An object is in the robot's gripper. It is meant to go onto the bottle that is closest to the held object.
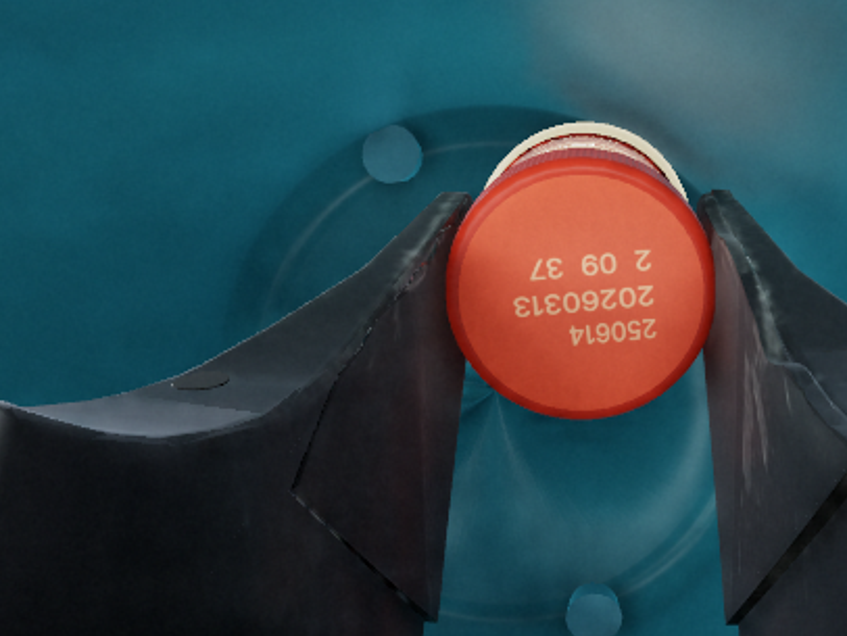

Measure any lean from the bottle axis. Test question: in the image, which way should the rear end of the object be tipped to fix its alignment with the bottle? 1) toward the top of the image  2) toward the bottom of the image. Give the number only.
1

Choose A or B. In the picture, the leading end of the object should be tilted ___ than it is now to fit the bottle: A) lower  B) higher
A

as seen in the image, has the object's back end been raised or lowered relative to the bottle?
it's been lowered.

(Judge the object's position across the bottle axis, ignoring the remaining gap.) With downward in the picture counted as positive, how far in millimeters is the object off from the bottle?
+6 mm

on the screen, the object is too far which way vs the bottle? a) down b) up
a

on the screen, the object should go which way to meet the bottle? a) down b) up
b
